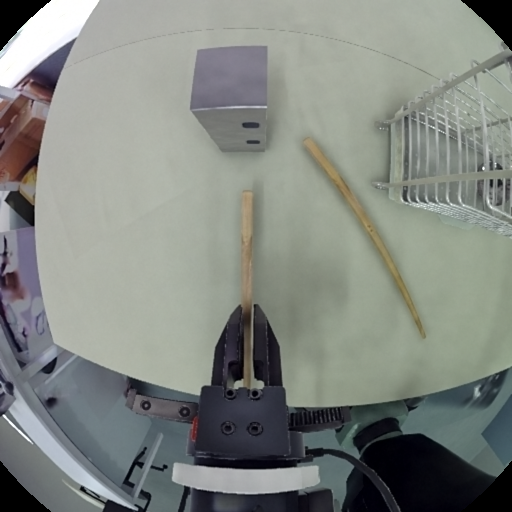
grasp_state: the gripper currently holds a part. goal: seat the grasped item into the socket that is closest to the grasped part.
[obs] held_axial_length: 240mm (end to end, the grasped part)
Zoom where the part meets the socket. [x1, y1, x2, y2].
[190, 120, 300, 230]
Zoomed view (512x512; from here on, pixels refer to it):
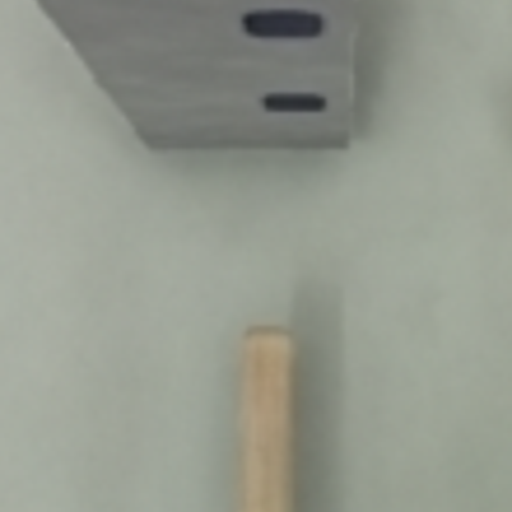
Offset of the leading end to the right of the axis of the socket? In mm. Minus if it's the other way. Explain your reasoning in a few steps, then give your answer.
Leading end at (268, 329), socket at (294, 103)
Gap along the axis ≈ 34.3 mm
Pushed straight in, it lands at (273, 99)
Its miss has a component of 20.9 px left
Scale that way ≈ 6.91 px/mm
Offset = 20.9 / 6.91 = 3.0 mm
Answer: -3.0
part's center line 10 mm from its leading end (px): (267, 398)
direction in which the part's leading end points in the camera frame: [0.01, -0.98, -0.19]
